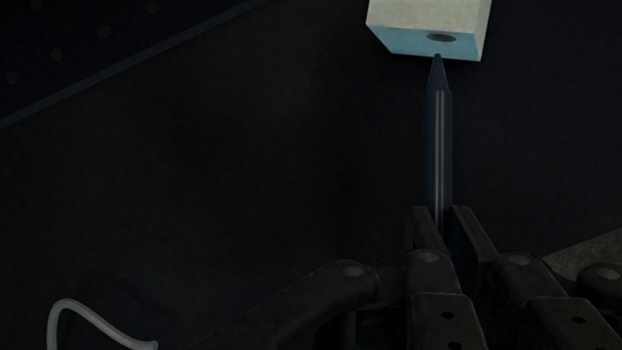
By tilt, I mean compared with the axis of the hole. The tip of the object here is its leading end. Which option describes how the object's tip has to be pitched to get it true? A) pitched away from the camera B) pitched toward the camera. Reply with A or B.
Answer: B
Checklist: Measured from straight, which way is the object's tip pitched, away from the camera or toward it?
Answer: The tip is pitched 8.3° away from the camera.
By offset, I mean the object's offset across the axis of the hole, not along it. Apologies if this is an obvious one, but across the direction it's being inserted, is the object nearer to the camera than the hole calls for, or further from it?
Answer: nearer
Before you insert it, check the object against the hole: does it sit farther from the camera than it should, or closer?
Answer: Closer
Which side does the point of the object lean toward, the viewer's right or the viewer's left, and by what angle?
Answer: The viewer's left, 9.3°
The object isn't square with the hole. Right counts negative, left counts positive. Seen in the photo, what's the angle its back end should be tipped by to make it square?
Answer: 9.3°
